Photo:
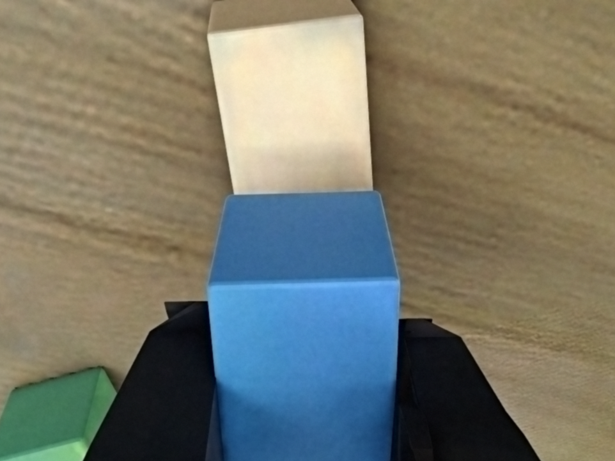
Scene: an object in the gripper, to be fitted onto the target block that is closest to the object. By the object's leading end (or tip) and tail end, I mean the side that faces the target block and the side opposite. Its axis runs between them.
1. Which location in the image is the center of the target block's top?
[301, 170]
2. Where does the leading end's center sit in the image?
[308, 326]
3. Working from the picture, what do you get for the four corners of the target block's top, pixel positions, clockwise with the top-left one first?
[204, 32], [364, 12], [379, 281], [250, 298]
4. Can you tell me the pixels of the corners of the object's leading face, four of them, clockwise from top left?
[225, 190], [389, 189], [374, 435], [243, 437]
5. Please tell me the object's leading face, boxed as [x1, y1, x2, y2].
[225, 189, 389, 437]
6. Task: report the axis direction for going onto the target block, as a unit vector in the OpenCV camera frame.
[-0.09, -0.50, 0.86]
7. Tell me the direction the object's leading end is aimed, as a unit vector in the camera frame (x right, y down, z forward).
[-0.01, -0.50, 0.87]
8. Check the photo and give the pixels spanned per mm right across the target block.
4.8
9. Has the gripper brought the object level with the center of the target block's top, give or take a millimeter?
No
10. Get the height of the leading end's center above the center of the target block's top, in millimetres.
24.7 mm
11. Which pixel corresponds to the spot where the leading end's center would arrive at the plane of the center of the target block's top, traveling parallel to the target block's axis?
[298, 259]
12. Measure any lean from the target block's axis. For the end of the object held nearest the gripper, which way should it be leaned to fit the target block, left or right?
right
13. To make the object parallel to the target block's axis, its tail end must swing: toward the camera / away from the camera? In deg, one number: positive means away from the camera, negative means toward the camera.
1
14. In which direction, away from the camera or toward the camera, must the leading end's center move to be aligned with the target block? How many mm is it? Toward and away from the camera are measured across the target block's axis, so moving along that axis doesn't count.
Toward, 21.4 mm
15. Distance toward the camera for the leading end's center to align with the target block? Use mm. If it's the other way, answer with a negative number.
21.4
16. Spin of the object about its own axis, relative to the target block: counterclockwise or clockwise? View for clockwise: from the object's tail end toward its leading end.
Clockwise
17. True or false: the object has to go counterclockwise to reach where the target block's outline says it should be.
True.
